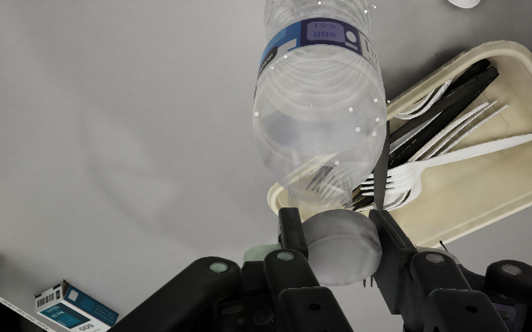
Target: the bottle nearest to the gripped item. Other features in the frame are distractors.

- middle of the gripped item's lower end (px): (335, 235)
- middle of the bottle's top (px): (320, 206)
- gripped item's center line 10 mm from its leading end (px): (339, 258)
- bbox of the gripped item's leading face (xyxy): [294, 207, 376, 260]
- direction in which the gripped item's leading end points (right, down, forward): [-0.02, -0.66, 0.75]
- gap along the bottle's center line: 10 mm
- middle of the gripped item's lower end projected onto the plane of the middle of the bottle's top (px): (334, 216)
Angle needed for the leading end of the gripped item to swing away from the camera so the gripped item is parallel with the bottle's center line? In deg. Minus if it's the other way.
0
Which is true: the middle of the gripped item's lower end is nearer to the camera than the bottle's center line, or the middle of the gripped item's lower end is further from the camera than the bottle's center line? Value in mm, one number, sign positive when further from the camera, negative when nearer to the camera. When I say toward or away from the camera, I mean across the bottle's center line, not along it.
+6
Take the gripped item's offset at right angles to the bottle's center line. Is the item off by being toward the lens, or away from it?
Away from the lens, 6 mm.
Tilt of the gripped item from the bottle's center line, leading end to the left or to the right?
left
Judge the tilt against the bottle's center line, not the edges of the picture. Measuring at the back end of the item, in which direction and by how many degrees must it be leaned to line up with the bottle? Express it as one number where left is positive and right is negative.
+5°
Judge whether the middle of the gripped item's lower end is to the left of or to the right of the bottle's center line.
right
